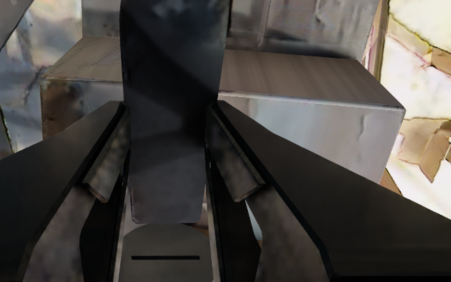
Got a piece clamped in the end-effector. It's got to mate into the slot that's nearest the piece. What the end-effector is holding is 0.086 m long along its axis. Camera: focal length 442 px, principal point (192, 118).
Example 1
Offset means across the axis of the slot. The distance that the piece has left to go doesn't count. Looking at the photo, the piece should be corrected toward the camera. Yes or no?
No
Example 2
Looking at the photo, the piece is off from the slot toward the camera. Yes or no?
Yes
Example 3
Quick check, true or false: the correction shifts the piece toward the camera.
False
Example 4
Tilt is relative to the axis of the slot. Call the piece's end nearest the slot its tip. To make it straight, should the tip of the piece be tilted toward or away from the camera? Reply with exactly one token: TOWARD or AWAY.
TOWARD
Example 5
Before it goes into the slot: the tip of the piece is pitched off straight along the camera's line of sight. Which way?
Away from the lens
